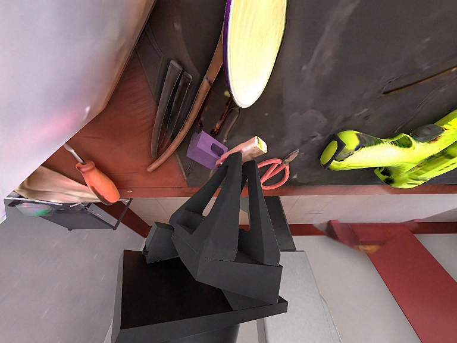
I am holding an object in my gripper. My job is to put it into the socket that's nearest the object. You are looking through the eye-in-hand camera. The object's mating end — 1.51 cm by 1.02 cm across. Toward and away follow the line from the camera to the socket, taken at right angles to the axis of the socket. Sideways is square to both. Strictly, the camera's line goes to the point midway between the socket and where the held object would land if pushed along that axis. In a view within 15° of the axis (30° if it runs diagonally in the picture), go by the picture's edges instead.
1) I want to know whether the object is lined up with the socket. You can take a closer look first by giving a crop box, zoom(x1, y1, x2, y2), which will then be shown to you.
zoom(170, 110, 270, 210)
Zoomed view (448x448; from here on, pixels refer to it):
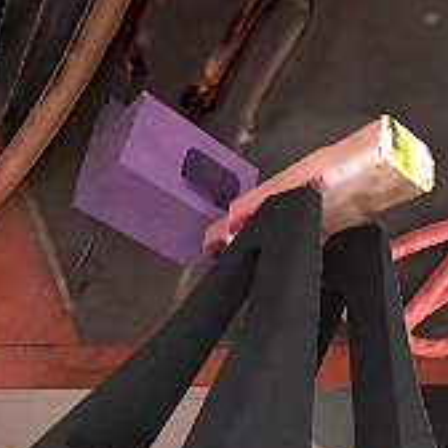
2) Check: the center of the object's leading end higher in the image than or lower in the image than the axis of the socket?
Lower
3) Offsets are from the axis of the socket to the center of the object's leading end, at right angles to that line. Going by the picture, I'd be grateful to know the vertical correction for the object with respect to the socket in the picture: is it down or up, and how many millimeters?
Up, 16.3 mm
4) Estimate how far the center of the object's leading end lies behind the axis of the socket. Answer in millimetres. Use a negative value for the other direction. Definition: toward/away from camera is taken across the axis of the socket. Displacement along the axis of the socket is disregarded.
-11.3
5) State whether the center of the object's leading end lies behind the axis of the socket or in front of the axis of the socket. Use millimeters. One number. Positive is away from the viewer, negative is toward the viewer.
-11.3
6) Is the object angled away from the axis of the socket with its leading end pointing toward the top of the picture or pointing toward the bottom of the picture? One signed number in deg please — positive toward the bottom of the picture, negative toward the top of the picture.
-1
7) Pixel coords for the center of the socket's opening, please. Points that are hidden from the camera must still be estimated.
(211, 180)
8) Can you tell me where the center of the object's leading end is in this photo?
(221, 247)
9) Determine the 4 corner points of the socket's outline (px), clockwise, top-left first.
(189, 143), (242, 178), (233, 217), (177, 182)
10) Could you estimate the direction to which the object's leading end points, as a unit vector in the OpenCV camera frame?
[-0.63, 0.27, 0.73]
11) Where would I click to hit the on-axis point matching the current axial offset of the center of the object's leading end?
(215, 178)
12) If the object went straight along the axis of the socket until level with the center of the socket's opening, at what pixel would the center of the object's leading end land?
(218, 250)
